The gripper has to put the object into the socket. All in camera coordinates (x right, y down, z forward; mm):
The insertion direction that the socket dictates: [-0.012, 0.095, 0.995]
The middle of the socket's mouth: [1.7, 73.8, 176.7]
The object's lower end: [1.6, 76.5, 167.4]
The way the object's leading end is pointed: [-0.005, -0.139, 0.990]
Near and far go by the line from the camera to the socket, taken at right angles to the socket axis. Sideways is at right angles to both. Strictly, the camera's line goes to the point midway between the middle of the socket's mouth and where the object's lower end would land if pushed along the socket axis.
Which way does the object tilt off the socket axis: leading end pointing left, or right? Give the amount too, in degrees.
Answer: Right, 1°
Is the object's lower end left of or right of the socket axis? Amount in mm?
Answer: Left, 0.4 mm
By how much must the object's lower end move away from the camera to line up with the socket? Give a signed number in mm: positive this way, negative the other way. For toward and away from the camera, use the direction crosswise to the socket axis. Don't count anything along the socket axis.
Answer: -3.5
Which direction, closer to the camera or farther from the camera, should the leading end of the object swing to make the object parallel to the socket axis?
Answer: Farther
